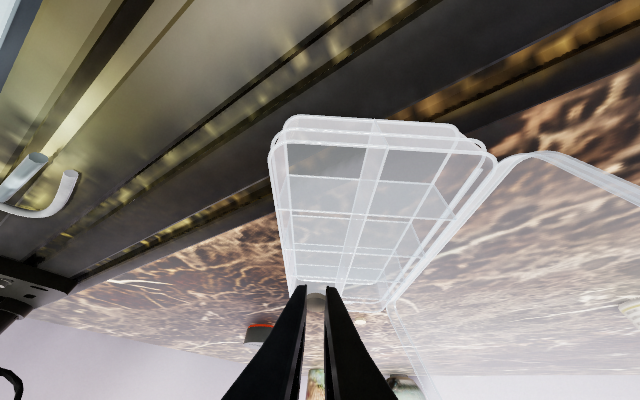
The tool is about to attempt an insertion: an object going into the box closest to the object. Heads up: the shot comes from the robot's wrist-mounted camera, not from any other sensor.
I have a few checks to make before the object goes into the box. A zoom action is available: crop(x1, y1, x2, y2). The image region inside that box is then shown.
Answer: crop(250, 210, 370, 330)
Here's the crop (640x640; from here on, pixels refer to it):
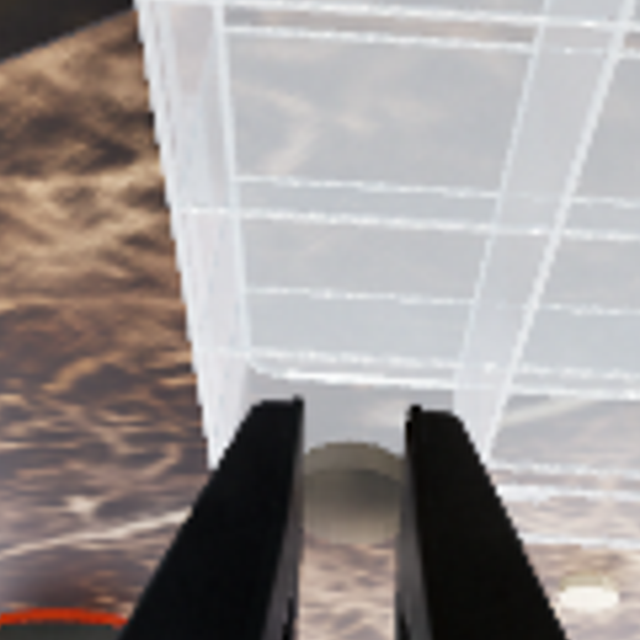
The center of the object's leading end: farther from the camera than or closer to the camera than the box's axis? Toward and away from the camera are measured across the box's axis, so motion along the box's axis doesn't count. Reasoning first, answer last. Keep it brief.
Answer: Leading end at (353, 468), box at (359, 296)
Gap along the axis ≈ 8.5 mm
Pushed straight in, it lands at (358, 378)
Its miss has a component of 82.3 px farther from the camera
Scale that way ≈ 4.95 px/mm
Offset = 82.3 / 4.95 = 16.6 mm
So: Farther
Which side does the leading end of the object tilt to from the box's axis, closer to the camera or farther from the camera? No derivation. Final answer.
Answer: Farther
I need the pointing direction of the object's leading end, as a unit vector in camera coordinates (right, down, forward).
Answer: [0.05, -0.51, 0.86]
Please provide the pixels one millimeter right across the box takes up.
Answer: 11.2
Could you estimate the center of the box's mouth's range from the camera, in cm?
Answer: 9.6 cm
